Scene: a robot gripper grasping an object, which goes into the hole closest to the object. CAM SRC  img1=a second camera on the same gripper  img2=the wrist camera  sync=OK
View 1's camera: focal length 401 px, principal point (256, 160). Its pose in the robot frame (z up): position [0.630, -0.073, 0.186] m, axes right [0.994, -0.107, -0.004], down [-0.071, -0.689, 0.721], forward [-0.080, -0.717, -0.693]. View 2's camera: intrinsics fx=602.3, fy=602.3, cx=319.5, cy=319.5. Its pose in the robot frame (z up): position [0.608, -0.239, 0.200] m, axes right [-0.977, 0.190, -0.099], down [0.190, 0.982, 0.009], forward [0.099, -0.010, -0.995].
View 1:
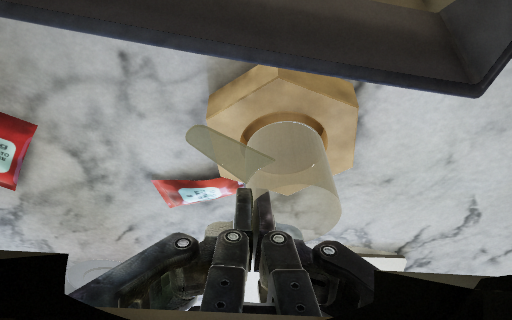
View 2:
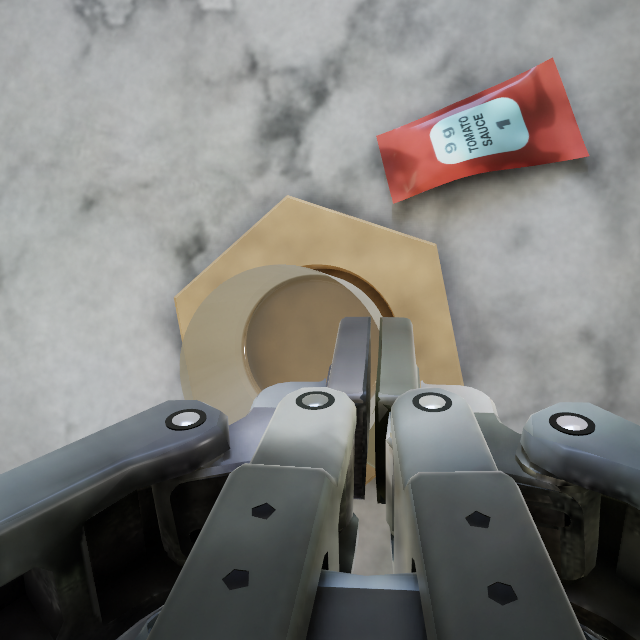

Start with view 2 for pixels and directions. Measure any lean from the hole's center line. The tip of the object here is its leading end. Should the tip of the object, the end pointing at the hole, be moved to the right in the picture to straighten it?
No
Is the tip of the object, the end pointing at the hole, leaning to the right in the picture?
Yes
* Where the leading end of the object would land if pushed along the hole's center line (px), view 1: (283, 145)
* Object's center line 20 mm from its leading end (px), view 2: (303, 356)
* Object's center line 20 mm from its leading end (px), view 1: (287, 175)
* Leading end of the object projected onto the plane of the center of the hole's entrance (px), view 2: (316, 347)
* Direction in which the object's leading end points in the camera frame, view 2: [0.15, -0.05, 0.99]
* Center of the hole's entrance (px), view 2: (316, 347)
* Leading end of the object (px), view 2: (315, 348)
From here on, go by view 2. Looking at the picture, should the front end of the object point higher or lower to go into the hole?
lower
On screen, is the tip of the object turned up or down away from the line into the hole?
up
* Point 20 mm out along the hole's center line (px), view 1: (285, 171)
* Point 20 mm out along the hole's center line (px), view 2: (308, 352)
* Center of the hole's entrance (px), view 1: (283, 145)
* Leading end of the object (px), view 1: (283, 149)
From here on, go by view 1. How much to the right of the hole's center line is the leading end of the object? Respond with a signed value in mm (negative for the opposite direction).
0
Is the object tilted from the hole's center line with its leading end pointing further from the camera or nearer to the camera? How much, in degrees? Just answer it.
Further, 2 degrees
